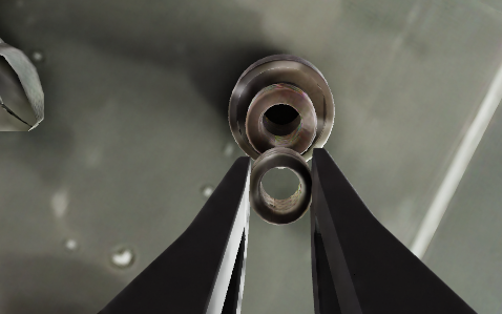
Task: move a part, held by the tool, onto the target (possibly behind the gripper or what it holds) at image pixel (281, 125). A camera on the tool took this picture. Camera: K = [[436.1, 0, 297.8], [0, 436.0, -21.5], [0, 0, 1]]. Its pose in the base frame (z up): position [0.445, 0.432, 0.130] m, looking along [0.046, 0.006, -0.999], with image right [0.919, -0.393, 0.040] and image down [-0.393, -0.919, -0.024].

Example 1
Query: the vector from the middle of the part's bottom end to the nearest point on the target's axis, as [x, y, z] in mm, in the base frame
[5.2, 11.8, 0.0]
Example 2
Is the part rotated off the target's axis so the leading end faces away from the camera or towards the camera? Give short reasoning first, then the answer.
Leading end at (280, 179)
10 mm back along its center line: (280, 191)
If it were straight, that would be at (280, 197)
The difference has a component of 6.1 px towards the camera
At about 4.33 px/mm, that's 6.1 / 4.33 = 1.4 mm
Its back end leans asin(1.4 / 10) = 8° that way, so its leading end points away from the camera
Answer: away
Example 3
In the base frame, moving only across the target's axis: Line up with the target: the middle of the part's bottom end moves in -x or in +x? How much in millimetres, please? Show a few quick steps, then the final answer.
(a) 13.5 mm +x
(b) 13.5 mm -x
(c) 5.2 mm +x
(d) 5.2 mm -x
Move right ≈ 0.2 mm, along [0.92, -0.39, 0.00]
Move away from the camera ≈ -12.9 mm, along [-0.39, -0.92, 0.00]
x: 0.2 × 0.92 + -12.9 × -0.39 = 5.2 mm
Answer: c
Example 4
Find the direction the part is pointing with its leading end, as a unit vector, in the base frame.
[-0.06, -0.13, -0.99]
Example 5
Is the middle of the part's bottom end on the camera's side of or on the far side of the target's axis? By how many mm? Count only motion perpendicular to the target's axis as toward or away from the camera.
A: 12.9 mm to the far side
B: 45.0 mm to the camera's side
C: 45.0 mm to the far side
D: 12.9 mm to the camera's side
A
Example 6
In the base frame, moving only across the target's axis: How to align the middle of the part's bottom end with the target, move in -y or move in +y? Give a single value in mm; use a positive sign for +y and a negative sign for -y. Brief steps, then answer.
Move right ≈ 0.2 mm, along [0.92, -0.39, 0.00]
Move away from the camera ≈ -12.9 mm, along [-0.39, -0.92, 0.00]
y: 0.2 × -0.39 + -12.9 × -0.92 = 11.8 mm
Answer: 11.8
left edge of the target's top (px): (244, 125)
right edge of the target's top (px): (317, 124)
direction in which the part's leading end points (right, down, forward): [-0.04, 0.16, 0.99]
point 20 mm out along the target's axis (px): (281, 154)
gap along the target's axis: 2.5 mm
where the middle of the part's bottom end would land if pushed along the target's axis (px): (280, 174)
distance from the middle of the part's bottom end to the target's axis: 12.9 mm
